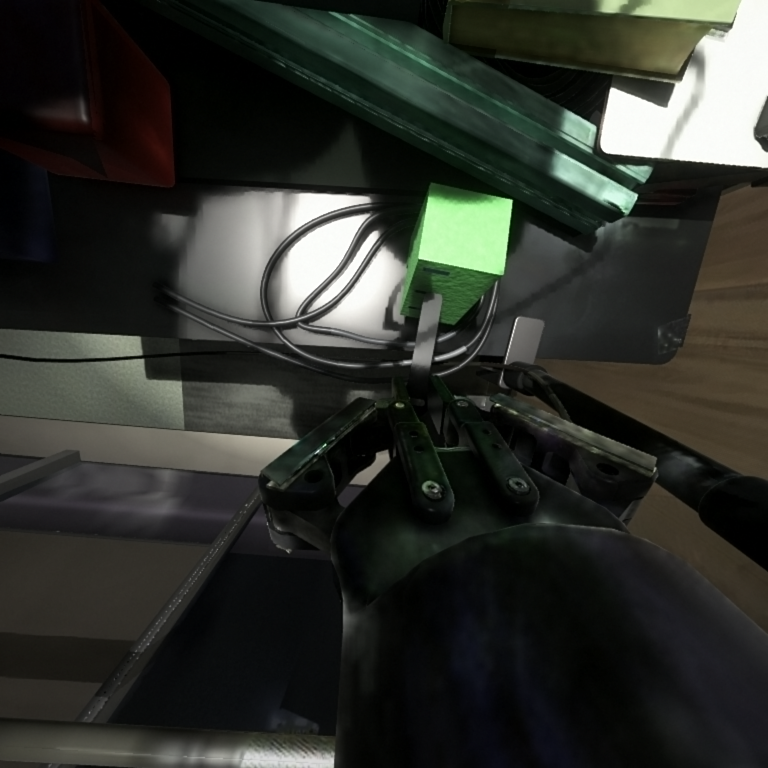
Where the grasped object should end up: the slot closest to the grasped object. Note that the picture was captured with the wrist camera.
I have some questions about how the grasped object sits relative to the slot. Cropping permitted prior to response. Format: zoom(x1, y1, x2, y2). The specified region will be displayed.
zoom(370, 250, 470, 350)
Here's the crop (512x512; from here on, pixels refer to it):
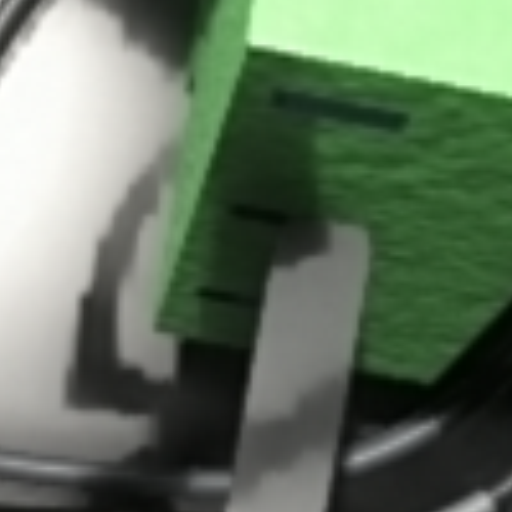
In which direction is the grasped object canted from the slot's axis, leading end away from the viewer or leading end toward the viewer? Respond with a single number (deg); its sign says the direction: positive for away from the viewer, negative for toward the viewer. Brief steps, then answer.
If it were straight, the grasped object would be seen about 63° from end-on
It's seen about 72° from end-on
Its back end leans 72 - 63 = 9° away from the viewer, so its leading end points toward the viewer
So: -9
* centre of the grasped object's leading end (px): (328, 220)
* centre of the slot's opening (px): (285, 220)
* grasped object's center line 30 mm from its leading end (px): (285, 453)
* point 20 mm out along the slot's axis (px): (262, 366)
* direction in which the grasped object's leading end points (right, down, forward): [0.18, -0.98, -0.04]
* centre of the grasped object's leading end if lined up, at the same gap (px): (285, 223)
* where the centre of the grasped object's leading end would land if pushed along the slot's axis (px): (329, 217)
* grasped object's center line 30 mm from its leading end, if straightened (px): (294, 445)
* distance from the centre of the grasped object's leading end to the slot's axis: 5.8 mm
